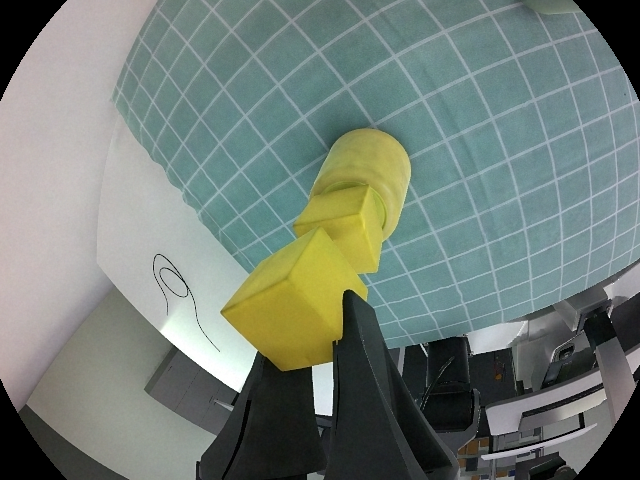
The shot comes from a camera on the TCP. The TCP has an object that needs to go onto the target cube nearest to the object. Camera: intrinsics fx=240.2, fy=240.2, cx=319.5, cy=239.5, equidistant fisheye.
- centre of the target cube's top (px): x=335, y=249
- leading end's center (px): x=312, y=275
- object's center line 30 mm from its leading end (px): x=288, y=326
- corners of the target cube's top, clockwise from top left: x=290, y=225, x=360, y=213, x=378, y=273, x=316, y=278
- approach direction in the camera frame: [0.29, -0.57, 0.77]
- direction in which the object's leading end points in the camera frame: [0.24, -0.44, 0.86]
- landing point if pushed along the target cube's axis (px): x=326, y=246
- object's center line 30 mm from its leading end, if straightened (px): x=285, y=333
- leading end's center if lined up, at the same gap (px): x=323, y=279

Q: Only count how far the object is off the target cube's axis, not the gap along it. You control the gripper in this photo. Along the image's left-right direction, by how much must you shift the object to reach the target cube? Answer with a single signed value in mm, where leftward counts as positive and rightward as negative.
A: -5 mm

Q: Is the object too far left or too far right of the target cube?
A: left

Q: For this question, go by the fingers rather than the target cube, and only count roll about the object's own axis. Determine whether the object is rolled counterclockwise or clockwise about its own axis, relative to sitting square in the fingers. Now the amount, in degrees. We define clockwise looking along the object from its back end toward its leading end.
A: counterclockwise, 2°

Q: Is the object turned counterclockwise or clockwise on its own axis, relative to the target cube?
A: counterclockwise

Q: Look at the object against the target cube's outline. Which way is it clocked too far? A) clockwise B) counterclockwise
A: B

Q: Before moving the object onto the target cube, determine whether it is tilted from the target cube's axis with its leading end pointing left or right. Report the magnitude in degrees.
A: 0°

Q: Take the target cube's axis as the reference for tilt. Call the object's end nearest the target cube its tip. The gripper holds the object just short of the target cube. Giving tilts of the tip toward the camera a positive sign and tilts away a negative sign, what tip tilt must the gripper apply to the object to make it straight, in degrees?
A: +9°

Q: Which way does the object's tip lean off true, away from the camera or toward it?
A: Away

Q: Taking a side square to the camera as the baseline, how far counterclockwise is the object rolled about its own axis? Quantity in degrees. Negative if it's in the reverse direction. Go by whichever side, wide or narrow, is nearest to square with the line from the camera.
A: -32
